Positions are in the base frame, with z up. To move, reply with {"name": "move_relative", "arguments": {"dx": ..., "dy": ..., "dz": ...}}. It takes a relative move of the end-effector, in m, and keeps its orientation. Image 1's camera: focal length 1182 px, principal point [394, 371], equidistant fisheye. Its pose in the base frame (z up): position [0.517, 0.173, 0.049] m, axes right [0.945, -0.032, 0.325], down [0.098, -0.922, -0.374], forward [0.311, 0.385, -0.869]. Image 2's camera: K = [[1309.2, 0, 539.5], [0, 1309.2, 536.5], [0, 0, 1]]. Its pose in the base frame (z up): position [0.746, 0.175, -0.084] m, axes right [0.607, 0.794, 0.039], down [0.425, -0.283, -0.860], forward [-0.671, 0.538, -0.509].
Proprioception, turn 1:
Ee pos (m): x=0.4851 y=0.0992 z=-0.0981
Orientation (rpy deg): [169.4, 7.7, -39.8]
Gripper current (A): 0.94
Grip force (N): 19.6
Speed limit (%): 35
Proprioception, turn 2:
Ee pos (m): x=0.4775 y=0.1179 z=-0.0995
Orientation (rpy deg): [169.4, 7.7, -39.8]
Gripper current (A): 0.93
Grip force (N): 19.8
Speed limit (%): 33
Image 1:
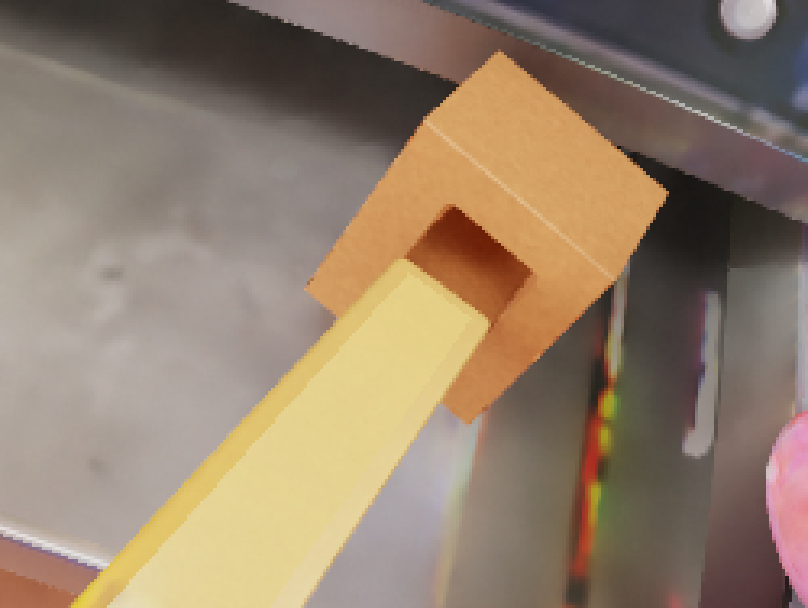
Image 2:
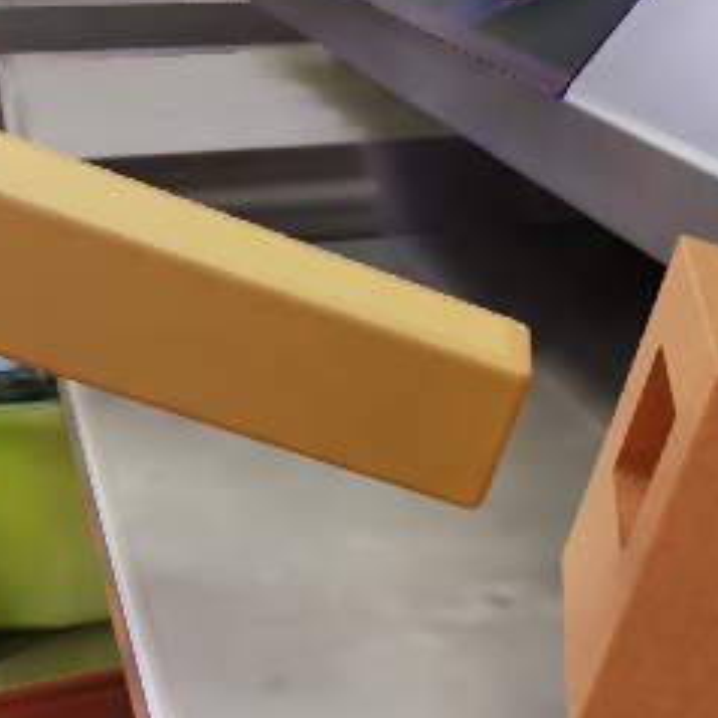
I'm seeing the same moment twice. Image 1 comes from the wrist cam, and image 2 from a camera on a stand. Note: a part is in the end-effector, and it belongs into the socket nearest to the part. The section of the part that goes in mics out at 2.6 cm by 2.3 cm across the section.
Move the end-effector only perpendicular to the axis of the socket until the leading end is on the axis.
{"name": "move_relative", "arguments": {"dx": 0.0007, "dy": 0.0000, "dz": 0.0016}}
